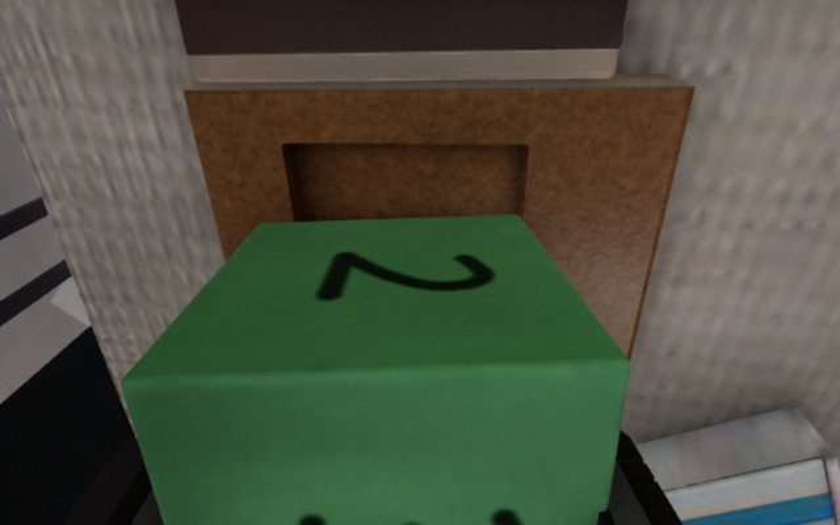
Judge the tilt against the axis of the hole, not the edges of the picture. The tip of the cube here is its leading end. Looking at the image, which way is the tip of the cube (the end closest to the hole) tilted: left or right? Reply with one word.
left
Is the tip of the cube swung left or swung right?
It's swung left.
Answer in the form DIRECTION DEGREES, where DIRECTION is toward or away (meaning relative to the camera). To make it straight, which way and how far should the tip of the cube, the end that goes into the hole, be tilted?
toward 8.0
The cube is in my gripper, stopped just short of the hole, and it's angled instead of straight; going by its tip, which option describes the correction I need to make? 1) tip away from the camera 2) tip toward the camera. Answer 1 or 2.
2
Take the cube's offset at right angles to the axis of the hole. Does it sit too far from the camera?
Yes.
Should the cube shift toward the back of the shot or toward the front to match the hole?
Toward the front
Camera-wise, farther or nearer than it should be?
Farther
